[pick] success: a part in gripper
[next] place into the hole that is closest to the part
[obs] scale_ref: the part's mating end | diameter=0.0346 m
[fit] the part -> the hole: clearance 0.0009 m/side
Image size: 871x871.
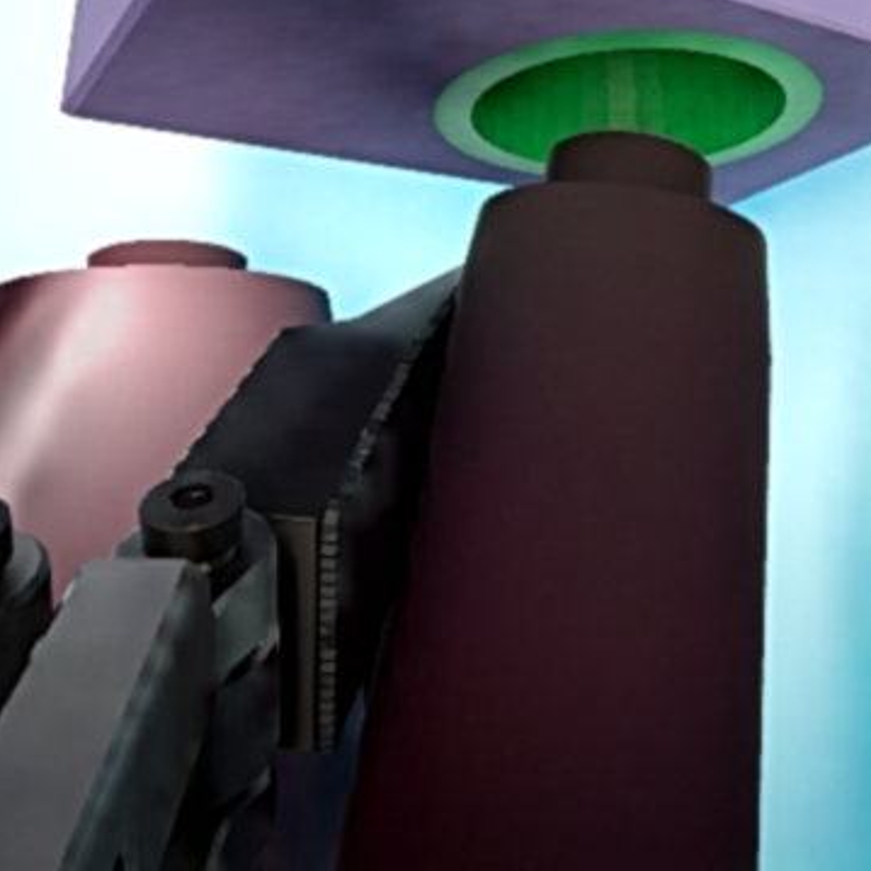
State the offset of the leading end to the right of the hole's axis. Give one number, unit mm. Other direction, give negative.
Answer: 0
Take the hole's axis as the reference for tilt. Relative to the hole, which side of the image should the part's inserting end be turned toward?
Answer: Left
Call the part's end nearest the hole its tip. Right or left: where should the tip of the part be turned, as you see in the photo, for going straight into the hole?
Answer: left
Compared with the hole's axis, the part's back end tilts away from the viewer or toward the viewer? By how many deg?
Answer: 1.3° toward
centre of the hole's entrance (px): (629, 115)
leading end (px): (631, 157)
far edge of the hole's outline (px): (632, 167)
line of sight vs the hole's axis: 68.1°
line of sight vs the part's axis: 69.2°
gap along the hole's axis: 5 mm
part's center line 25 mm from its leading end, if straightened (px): (644, 379)
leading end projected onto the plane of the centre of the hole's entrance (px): (628, 115)
